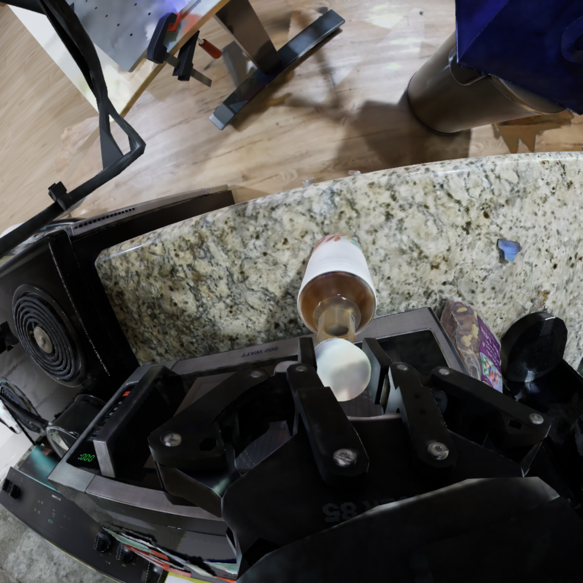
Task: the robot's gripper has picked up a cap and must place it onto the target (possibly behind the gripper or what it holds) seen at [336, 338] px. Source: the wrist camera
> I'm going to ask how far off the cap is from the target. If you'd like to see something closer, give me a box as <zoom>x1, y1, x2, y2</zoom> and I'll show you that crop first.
<zoom>260, 280, 390, 410</zoom>
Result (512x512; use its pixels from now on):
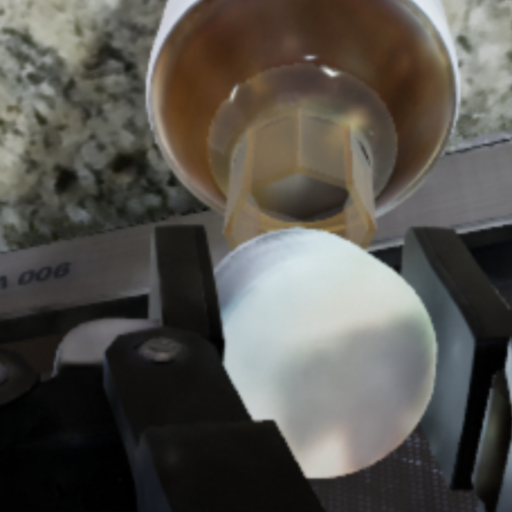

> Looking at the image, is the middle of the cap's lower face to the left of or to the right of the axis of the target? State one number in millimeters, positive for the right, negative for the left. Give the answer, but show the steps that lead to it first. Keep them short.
Leading end at (295, 330), target at (299, 231)
Gap along the axis ≈ 27.9 mm
Pushed straight on, it lands at (297, 230)
Its miss has a component of 2.4 px to the left
Scale that way ≈ 6.07 px/mm
Offset = 2.4 / 6.07 = 0.4 mm
Answer: -0.4

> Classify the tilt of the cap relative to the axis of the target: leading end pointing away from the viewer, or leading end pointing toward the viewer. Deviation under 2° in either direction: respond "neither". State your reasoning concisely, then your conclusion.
Leading end at (295, 330)
20 mm back along its center line: (318, 370)
If it were straight, that would be at (292, 420)
The difference has a component of 42.8 px toward the viewer
At about 5.88 px/mm, that's 42.8 / 5.88 = 7.3 mm
Its rear end leans asin(7.3 / 20) = 21° that way, so its leading end points away from the viewer
Answer: Away

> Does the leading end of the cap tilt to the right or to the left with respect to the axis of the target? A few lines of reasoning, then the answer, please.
Leading end at (295, 330)
20 mm back along its center line: (318, 370)
If it were straight, that would be at (292, 420)
The difference has a component of 24.1 px to the right
At about 7.7 px/mm, that's 24.1 / 7.7 = 3.1 mm
Its rear end leans asin(3.1 / 20) = 9° that way, so its leading end points to the left
Answer: Left

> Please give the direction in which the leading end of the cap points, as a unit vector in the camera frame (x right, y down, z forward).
[-0.01, -0.02, 1.00]

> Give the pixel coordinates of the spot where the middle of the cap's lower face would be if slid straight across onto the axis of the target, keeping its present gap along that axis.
(297, 332)
